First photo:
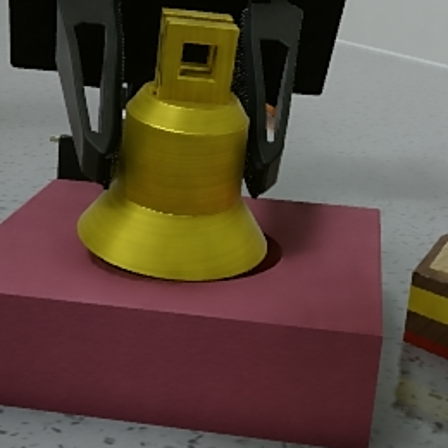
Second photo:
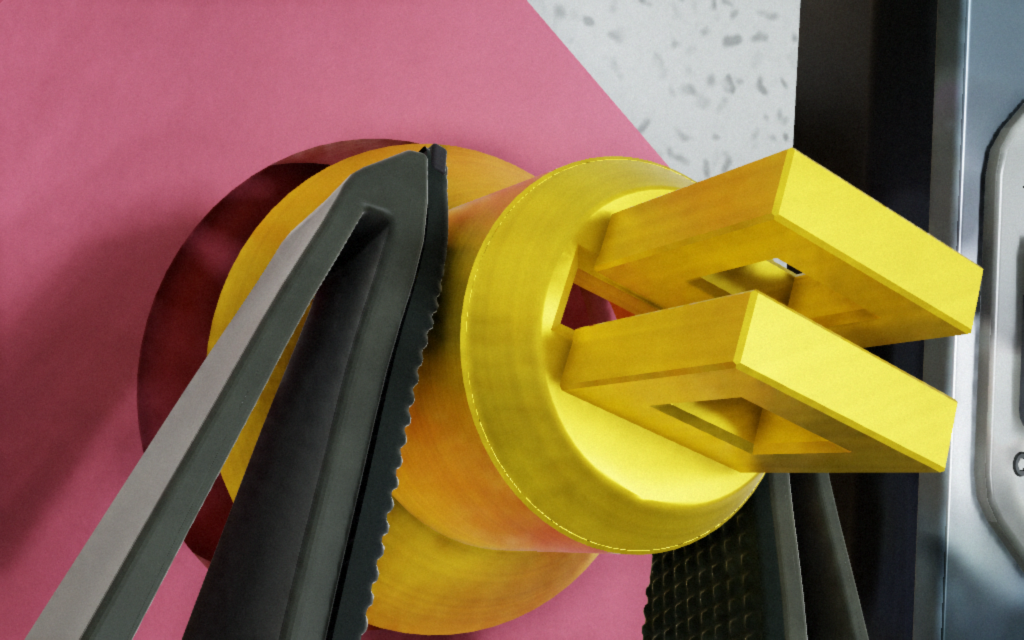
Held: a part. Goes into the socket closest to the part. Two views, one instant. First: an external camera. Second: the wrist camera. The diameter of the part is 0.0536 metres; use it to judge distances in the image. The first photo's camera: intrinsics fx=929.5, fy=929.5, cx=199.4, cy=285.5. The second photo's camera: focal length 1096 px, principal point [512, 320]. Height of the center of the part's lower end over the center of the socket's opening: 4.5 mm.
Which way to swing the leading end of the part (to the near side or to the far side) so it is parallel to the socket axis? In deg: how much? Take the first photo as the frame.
Near side, 7°
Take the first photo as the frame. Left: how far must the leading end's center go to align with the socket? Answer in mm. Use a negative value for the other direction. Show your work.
Leading end at [172, 234], socket at [187, 246]
Gap along the axis ≈ 4.5 mm
Pushed straight in, it lands at [172, 249]
Its miss has a component of 15.2 px left
Scale that way ≈ 3.51 px/mm
Offset = 15.2 / 3.51 = 4.3 mm
=> -4.3
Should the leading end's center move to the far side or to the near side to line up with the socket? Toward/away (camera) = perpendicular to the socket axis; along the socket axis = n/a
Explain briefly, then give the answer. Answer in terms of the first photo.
The first photo: leading end at [172, 234], socket at [187, 246]
The second photo: leading end at [451, 382], socket at [391, 384]
Let g be the gap along the axis, d the offset away from the first photo's camera, and s the offset to the right in the first photo
s ≈ -4.3 mm
In the first photo it looks 3.2 mm out along the axis: 0.94 g + 0.34 d = 3.2
In the second photo it looks -1.4 mm across the axis (down is positive): 0.94 d - 0.33 s = -1.4
Solving: g = 4.5 mm, d = -3.0 mm
=> Far side
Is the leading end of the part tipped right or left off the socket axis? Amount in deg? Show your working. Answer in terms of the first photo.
Leading end at [172, 234]
50 mm back along its center line: [194, 59]
If it were straight, that would be at [179, 53]
The difference has a component of 15.8 px right
At about 3.87 px/mm, that's 15.8 / 3.87 = 4.1 mm
Its rear end leans asin(4.1 / 50) = 5° that way, so its leading end points left
=> Left, 5°
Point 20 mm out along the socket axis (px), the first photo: [190, 178]
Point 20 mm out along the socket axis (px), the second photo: [474, 399]
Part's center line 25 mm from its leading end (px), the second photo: [570, 362]
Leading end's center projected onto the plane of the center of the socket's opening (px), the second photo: [433, 380]
